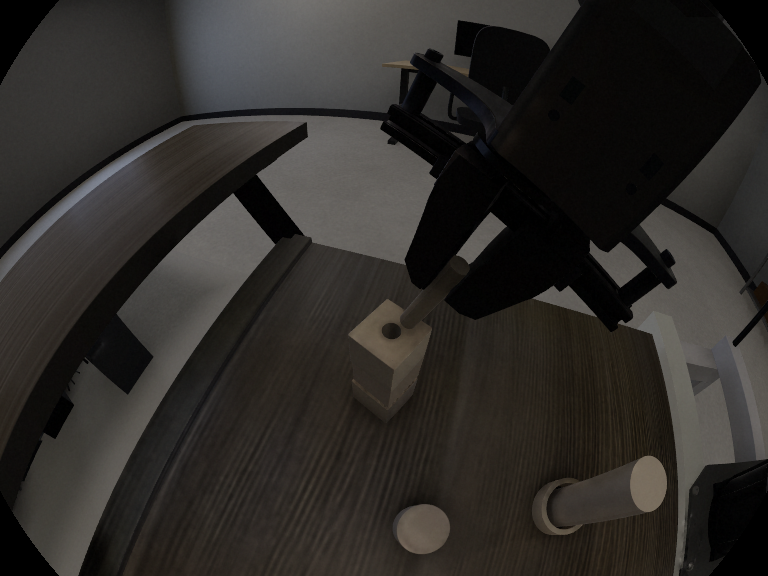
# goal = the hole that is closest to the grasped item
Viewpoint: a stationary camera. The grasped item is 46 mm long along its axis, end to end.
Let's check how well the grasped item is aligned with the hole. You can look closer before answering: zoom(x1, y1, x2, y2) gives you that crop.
zoom(360, 270, 460, 370)
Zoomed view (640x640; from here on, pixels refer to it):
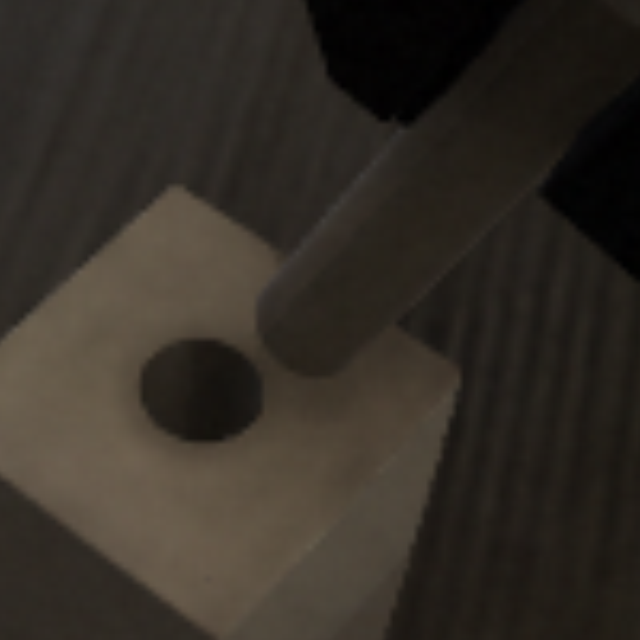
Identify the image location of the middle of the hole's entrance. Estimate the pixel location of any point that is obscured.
[202, 389]
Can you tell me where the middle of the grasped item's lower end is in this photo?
[306, 327]
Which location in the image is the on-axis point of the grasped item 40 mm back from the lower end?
[583, 30]
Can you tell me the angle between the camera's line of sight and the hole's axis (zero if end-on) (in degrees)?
35°
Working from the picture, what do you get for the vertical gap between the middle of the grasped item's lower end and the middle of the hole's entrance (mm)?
5.6 mm
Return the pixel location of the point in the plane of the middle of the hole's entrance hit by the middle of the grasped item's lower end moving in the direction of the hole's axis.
[298, 371]
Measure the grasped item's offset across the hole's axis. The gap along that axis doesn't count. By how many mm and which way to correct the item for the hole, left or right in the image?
7.0 mm left
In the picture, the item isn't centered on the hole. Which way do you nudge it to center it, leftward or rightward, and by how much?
Leftward, 7.0 mm
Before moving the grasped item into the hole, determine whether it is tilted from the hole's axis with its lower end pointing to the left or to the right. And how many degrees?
left, 19°
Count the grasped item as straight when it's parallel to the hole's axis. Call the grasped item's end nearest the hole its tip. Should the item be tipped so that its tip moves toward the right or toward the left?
Its tip should move toward the right.
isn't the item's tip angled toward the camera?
no
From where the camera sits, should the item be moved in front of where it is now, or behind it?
in front
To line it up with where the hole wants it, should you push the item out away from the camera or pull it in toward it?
Pull in
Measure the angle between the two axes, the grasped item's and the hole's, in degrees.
20°
